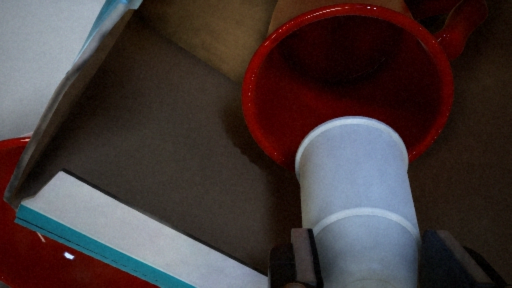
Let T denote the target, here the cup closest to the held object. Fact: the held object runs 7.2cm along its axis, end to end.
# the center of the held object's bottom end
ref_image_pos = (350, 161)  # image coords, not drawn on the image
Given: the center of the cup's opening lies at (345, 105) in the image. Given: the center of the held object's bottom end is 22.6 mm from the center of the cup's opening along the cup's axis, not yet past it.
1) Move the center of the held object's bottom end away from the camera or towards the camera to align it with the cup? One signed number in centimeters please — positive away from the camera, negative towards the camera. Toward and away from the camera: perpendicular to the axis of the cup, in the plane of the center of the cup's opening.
-1.3
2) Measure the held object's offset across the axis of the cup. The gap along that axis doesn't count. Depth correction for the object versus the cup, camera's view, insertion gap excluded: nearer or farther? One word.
nearer
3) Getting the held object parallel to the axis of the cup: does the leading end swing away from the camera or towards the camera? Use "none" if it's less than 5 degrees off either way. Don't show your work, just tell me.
none
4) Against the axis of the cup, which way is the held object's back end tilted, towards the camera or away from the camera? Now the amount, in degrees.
towards, 3 degrees
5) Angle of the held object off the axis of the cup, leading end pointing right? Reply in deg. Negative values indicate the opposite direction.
-1
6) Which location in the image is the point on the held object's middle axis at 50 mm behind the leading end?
(361, 248)
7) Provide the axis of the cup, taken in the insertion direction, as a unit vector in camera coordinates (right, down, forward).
[0.09, -0.60, 0.80]
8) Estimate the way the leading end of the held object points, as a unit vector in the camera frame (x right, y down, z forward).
[0.08, -0.55, 0.83]
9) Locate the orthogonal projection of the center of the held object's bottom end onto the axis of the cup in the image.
(347, 135)
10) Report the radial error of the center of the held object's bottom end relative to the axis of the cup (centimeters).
1.3 cm
